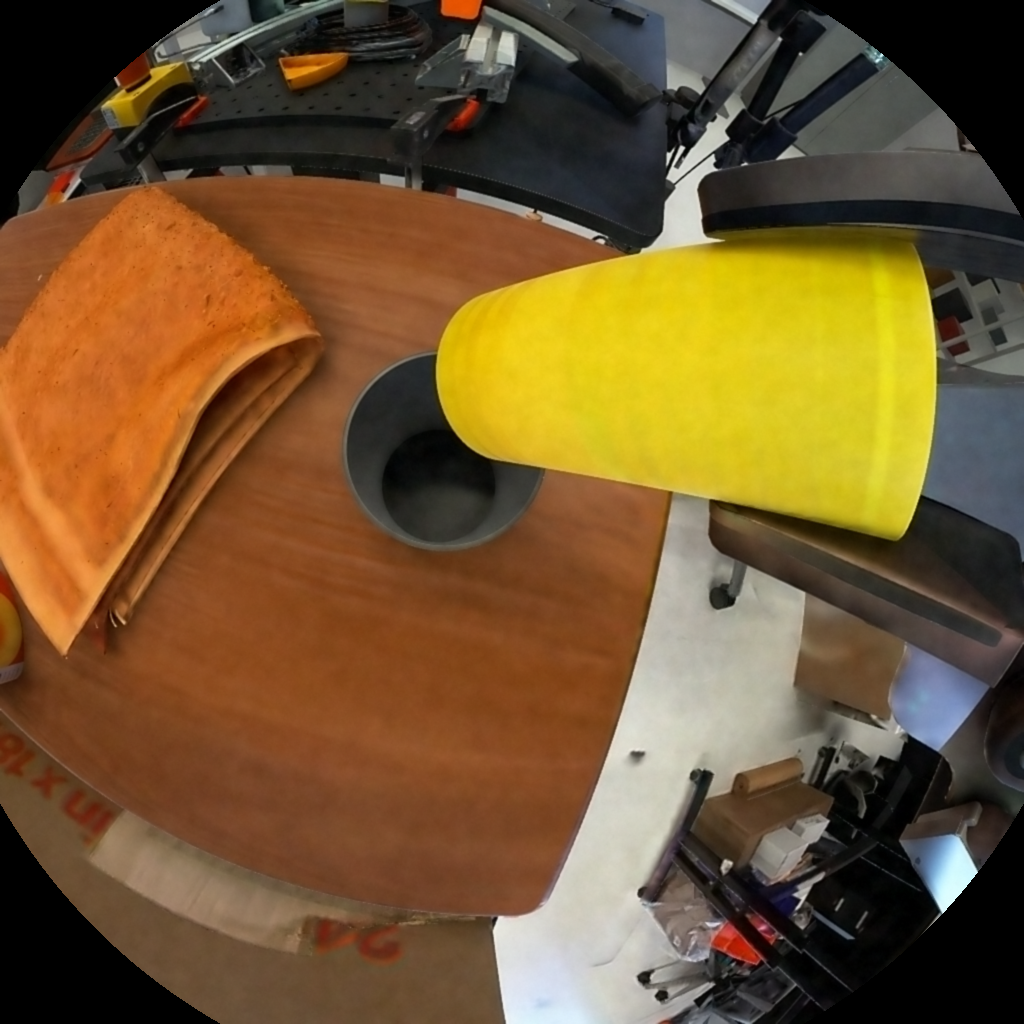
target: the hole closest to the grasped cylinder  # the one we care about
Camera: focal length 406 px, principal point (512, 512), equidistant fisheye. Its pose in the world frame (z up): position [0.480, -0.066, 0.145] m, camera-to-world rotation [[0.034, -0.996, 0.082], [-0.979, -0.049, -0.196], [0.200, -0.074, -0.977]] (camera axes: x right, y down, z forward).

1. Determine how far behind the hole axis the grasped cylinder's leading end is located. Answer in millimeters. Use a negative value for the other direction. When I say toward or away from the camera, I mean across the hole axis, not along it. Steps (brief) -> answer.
Bottom at (509, 375), hole at (445, 444)
Gap along the axis ≈ 18.5 mm
Pushed straight in, it lands at (492, 409)
Its miss has a component of 48.5 px away from the viewer
Scale that way ≈ 4.52 px/mm
Offset = 48.5 / 4.52 = 10.7 mm
Final answer: 10.7
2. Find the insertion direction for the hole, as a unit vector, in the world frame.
[0.00, 0.00, -1.00]
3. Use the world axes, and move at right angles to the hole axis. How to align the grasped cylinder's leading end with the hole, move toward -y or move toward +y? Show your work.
Move to the right ≈ -6.9 mm, along [-0.27, -0.96, 0.00]
Move away from the viewer ≈ -10.7 mm, along [0.96, -0.27, 0.00]
y: -6.9 × -0.96 + -10.7 × -0.27 = 9.5 mm
Final answer: +y
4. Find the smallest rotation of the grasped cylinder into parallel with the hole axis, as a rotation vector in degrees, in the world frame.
[-32, 14, 0]
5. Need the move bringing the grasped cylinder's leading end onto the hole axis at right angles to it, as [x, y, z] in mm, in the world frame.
[-8.5, 9.5, 0.0]
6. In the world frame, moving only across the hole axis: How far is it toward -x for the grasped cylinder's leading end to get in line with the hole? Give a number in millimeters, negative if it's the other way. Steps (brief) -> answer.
Move to the right ≈ -6.9 mm, along [-0.27, -0.96, 0.00]
Move away from the viewer ≈ -10.7 mm, along [0.96, -0.27, 0.00]
x: -6.9 × -0.27 + -10.7 × 0.96 = -8.4 mm
Final answer: 8.4
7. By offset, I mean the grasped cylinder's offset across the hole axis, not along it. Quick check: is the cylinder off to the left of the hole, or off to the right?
It's off to the right.
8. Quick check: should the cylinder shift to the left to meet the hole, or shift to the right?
It should shift to the left.
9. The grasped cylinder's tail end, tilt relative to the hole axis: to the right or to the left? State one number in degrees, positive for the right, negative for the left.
34
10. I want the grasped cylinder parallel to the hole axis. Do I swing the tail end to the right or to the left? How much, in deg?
Left, 34 degrees
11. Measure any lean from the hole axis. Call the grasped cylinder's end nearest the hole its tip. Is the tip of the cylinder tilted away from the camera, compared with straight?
Yes
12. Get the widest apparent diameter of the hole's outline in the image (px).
196 px
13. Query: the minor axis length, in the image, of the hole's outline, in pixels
190 px
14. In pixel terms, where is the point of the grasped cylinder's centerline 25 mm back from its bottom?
(636, 370)
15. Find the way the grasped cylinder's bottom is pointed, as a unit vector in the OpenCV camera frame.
[-0.66, -0.20, 0.72]
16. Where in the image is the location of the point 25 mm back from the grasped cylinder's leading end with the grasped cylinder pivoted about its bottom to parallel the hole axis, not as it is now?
(551, 295)
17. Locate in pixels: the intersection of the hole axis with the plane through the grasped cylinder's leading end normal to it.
(450, 417)
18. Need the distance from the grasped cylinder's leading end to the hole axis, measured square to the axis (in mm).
12.8 mm
